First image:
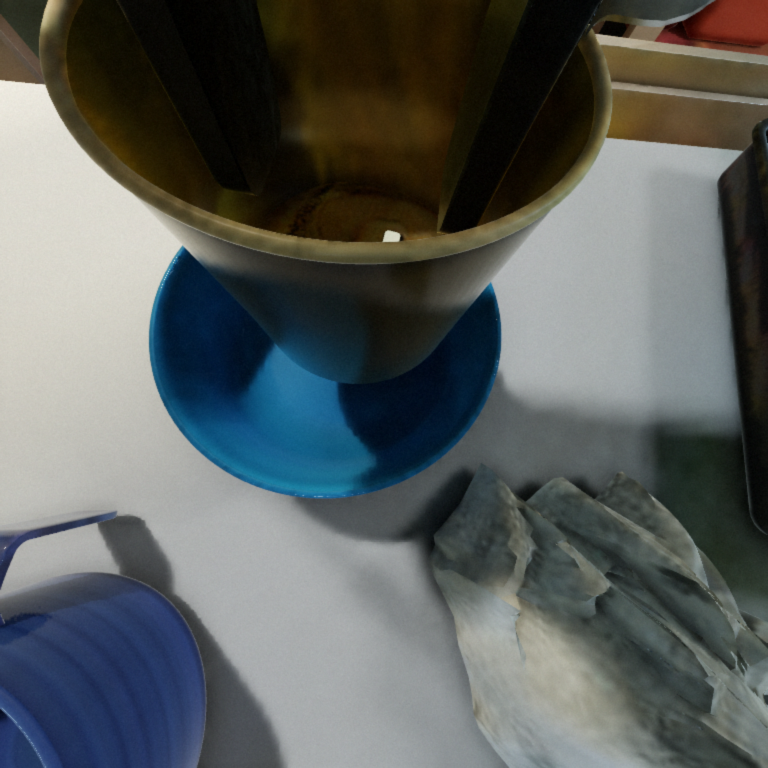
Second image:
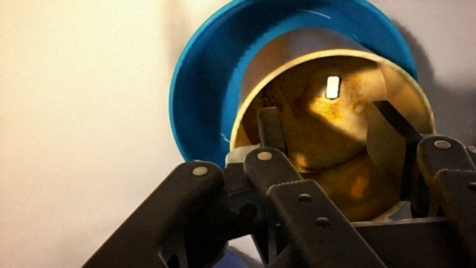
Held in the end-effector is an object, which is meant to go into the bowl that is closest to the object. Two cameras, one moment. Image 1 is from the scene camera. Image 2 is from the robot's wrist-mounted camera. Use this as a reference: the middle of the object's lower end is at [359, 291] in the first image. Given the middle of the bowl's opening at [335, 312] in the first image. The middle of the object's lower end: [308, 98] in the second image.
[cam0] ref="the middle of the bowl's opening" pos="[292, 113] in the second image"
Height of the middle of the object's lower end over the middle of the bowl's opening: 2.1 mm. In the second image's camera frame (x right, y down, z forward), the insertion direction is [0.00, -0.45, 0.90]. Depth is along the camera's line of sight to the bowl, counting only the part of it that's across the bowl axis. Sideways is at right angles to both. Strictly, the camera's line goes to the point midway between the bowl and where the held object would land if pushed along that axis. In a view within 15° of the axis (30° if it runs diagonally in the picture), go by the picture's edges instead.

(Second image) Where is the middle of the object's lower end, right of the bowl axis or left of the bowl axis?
right

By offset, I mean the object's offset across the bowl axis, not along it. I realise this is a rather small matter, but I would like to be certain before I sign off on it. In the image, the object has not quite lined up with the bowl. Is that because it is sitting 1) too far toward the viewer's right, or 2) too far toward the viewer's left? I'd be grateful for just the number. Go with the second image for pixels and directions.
1

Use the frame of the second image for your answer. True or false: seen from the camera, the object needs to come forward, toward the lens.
False

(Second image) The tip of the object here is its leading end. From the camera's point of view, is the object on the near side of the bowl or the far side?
The near side.

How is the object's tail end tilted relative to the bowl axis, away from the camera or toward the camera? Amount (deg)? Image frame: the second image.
2° toward

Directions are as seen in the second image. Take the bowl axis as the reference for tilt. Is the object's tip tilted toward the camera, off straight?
No.

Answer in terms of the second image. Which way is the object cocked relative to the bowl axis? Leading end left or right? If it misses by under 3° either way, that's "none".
none
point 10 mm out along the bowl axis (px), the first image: [331, 295]
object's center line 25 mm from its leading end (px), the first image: [357, 229]
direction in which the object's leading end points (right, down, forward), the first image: [-0.08, 0.26, 0.96]
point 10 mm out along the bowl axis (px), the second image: [295, 122]
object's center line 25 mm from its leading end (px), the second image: [317, 119]
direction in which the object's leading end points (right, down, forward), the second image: [0.00, -0.42, 0.91]
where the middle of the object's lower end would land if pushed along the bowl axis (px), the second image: [307, 96]
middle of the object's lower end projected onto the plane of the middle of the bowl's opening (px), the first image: [359, 295]
